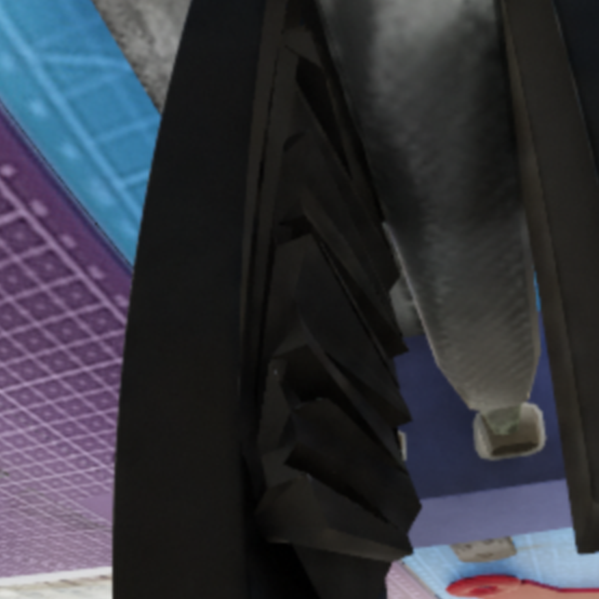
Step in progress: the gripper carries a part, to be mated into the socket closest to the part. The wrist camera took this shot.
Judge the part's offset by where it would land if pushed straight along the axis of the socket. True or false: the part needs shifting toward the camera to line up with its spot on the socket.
False
